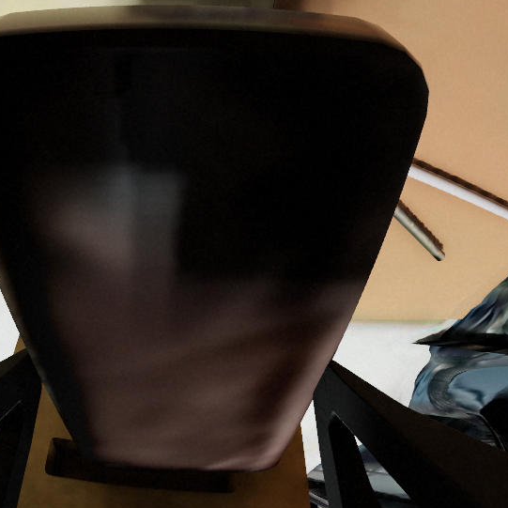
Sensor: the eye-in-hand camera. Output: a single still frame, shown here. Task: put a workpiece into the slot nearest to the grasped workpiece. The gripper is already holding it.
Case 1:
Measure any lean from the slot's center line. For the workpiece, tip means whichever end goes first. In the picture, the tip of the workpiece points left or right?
right
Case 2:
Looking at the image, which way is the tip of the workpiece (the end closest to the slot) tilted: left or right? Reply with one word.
right
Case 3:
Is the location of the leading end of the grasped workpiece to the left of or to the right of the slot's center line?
right
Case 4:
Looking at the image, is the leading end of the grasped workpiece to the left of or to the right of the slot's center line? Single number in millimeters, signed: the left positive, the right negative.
-14.8
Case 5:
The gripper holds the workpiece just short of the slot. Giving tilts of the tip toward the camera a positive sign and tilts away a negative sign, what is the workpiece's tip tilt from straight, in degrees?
-2°
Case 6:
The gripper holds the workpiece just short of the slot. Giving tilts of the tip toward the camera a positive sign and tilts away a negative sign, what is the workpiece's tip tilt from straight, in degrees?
-2°
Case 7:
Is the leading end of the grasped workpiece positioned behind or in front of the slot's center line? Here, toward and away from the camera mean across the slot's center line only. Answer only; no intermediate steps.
behind
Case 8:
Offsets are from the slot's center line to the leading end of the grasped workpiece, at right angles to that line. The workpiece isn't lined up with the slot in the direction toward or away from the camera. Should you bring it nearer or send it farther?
Nearer
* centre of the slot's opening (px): (141, 468)
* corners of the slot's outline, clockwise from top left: (50, 436), (235, 455), (236, 493), (43, 474)
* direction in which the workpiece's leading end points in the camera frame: [-0.03, 0.77, 0.64]
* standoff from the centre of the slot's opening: 6.7 mm
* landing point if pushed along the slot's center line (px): (179, 464)
